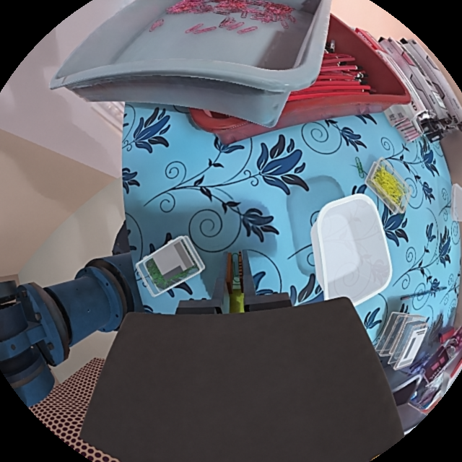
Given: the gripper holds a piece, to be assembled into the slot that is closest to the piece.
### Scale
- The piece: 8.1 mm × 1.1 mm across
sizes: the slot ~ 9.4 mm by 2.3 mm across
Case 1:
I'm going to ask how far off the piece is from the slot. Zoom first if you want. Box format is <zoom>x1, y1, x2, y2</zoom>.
<zoom>190, 220, 290, 320</zoom>
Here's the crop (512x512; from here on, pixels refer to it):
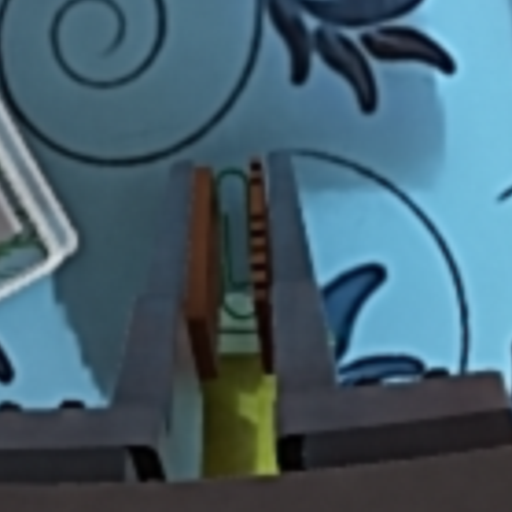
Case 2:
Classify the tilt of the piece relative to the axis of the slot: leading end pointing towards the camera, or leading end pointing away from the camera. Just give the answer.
Away
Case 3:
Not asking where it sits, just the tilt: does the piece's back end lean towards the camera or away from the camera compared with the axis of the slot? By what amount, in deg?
8.0° towards
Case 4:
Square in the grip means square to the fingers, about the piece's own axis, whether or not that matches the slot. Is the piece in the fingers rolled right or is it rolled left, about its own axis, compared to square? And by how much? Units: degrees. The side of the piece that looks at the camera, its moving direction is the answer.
Unclear from this view: somewhere between 31.0° left and 9.0° right. A closer look or another angle would help.
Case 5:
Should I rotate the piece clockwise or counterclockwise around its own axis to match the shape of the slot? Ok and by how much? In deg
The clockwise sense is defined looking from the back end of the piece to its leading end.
Can't tell exactly from this view: probably between 25.0° clockwise and 15.0° counterclockwise. I'd look again from closer, or from another side.
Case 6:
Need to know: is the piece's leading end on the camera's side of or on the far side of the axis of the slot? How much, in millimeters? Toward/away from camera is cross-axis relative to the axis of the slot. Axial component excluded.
Can't tell exactly from this view: somewhere between 0 mm and 11 mm to the far side. I'd look again from closer, or from another side.
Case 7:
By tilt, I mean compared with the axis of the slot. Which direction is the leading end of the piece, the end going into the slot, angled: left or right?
right
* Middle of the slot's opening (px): (233, 330)
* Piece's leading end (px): (242, 320)
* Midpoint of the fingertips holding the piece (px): (235, 193)
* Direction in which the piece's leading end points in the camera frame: [0.06, 0.99, 0.13]
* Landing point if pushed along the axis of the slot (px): (242, 327)
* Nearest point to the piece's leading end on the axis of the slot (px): (233, 323)
